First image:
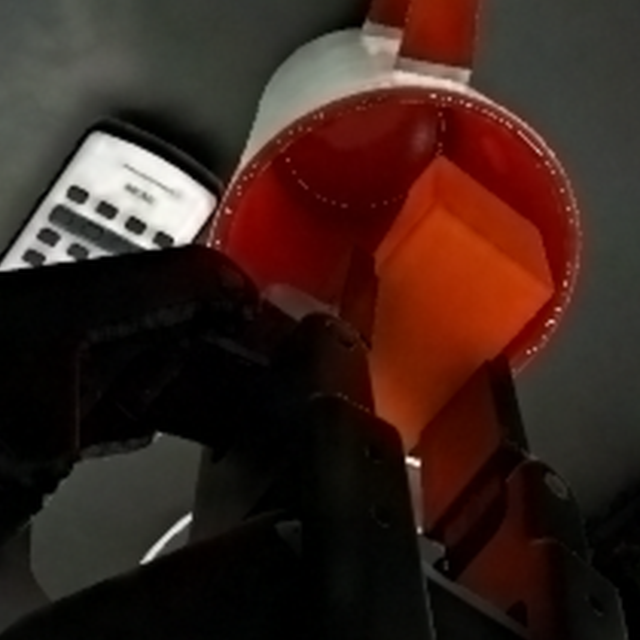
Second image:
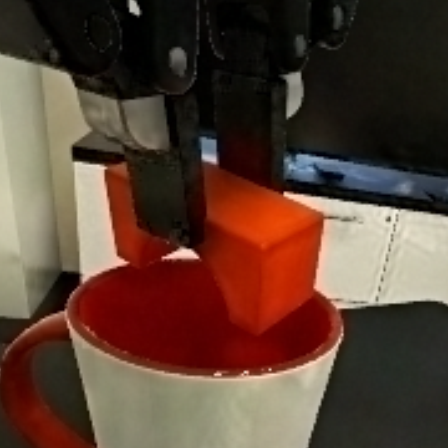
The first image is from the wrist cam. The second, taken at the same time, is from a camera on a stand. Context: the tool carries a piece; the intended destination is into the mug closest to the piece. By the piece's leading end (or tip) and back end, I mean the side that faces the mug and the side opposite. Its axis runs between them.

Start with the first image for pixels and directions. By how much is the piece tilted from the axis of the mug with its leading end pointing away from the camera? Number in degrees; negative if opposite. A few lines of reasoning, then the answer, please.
Leading end at (406, 287)
30 mm back along its center line: (398, 360)
If it were straight, that would be at (428, 363)
The difference has a component of 10.9 px toward the camera
At about 4.37 px/mm, that's 10.9 / 4.37 = 2.5 mm
Its back end leans asin(2.5 / 30) = 5° that way, so its leading end points away from the camera
=> +5

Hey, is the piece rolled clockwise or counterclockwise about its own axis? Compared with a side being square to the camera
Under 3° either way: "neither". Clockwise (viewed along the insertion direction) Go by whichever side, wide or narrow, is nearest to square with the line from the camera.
Clockwise

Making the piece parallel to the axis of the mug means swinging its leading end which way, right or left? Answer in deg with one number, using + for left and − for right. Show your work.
Leading end at (406, 287)
30 mm back along its center line: (398, 360)
If it were straight, that would be at (428, 363)
The difference has a component of 28.5 px left
At about 5.17 px/mm, that's 28.5 / 5.17 = 5.5 mm
Its back end leans asin(5.5 / 30) = 11° that way, so its leading end points right
=> +11

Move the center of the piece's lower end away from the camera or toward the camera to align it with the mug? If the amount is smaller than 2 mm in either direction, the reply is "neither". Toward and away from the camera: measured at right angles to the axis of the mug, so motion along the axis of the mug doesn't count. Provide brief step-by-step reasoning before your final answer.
The first image: leading end at (406, 287), mug at (402, 268)
The second image: leading end at (214, 277), mug at (213, 303)
Let g be the gap along the axis, d the offset away from the first image's camera, and s the offset to the right in the first image
s ≈ -0.5 mm
In the first image it looks 4.5 mm out along the axis: 0.48 g + 0.87 d = 4.5
In the second image it looks 8.5 mm out along the axis: 0.91 g + 0.08 d + 0.41 s = 8.5
Solving: g = 9.6 mm, d = -0.1 mm
=> neither
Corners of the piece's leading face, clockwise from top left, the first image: (439, 150), (541, 229), (376, 413), (276, 344)
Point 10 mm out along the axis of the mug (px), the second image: (214, 276)
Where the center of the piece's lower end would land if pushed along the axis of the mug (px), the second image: (213, 304)
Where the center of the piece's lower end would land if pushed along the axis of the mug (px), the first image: (400, 267)
